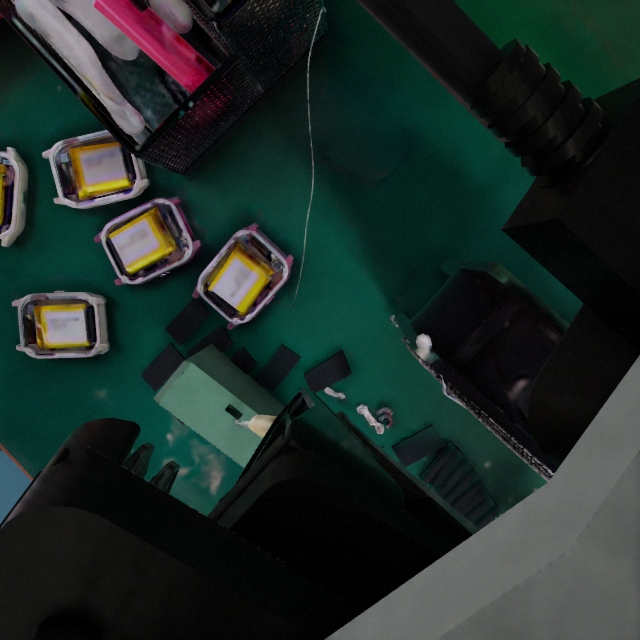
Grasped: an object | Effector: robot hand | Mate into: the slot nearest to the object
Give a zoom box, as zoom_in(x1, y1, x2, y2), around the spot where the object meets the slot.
zoom_in(190, 360, 290, 460)
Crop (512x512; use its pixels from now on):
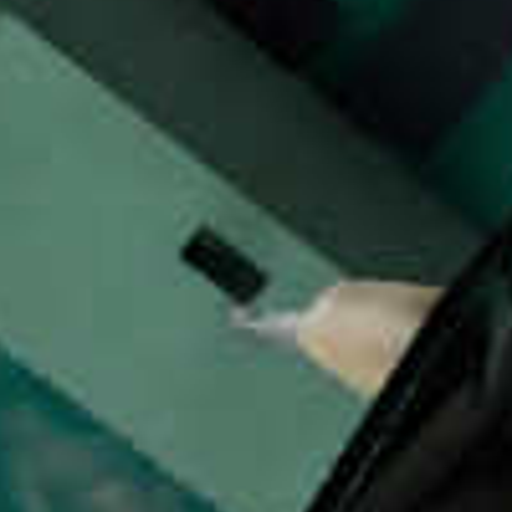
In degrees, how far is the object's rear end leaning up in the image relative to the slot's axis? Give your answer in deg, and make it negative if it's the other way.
3
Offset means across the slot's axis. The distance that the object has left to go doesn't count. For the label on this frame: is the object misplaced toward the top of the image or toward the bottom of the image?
Bottom
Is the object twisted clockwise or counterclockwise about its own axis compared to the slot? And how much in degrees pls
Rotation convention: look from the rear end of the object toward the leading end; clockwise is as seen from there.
counterclockwise, 2 deg
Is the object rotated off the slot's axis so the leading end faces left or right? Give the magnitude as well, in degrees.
left, 2 deg
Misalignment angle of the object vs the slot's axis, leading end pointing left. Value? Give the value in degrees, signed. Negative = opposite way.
2
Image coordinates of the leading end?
(243, 322)
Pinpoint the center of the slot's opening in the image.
(224, 266)
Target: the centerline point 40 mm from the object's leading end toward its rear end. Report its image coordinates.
(377, 348)
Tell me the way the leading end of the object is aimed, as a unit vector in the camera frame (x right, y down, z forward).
[-0.36, 0.13, 0.92]
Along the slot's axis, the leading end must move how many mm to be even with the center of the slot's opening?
Unclear from nearly end-on: about 0 to 19 mm. A look from the side would settle it.
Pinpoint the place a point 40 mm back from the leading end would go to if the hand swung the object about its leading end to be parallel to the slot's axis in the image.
(355, 385)
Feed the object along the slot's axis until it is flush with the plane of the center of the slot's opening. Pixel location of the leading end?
(239, 320)
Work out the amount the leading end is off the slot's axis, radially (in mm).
4.5 mm
